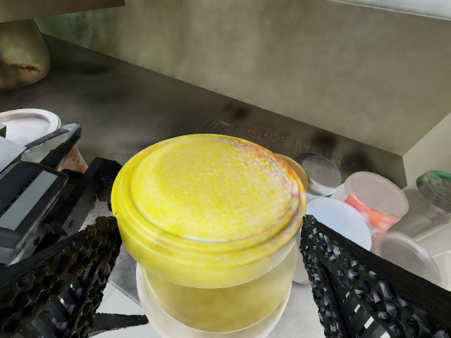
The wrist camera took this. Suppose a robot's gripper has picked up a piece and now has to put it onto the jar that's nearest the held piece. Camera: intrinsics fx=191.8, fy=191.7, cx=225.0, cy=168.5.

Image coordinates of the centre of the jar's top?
(218, 228)

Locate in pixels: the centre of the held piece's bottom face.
(212, 196)

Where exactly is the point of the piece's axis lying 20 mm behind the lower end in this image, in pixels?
(213, 173)

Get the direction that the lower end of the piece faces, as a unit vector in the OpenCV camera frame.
[-0.09, 0.80, 0.59]

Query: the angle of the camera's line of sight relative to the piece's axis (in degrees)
45°

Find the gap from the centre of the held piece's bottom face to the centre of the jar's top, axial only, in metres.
0.0143 m

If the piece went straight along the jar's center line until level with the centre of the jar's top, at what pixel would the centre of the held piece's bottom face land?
(211, 206)

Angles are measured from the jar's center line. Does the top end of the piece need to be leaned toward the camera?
Yes

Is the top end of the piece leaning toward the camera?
No

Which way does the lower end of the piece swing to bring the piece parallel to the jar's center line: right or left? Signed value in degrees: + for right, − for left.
0

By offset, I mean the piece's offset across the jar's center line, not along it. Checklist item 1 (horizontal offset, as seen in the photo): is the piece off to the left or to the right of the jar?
Left

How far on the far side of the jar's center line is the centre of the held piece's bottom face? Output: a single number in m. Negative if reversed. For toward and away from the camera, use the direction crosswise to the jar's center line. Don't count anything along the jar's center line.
0.0168

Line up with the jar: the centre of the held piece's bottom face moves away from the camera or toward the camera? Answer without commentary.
Toward
